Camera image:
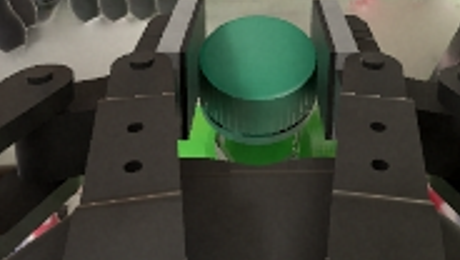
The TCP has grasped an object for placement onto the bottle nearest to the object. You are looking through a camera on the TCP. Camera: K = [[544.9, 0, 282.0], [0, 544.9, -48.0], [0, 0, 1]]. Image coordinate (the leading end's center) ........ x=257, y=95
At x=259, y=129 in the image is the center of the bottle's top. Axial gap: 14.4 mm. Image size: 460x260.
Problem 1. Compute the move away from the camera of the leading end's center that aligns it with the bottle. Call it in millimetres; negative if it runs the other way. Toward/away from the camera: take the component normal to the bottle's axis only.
-4

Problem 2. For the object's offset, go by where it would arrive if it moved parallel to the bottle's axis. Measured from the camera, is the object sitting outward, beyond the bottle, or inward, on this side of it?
Outward

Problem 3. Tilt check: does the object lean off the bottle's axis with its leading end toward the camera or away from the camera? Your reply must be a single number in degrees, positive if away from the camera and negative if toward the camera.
-16

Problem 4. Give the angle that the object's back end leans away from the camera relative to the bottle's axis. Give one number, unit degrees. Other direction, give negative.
16

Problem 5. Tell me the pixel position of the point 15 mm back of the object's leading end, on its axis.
x=258, y=56

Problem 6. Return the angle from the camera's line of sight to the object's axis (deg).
40 deg

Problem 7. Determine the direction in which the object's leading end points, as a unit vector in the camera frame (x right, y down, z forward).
[-0.03, 0.82, 0.57]

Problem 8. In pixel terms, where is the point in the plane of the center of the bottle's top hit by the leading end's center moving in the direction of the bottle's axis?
x=257, y=116

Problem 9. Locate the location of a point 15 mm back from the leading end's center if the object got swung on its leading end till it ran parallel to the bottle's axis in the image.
x=258, y=69
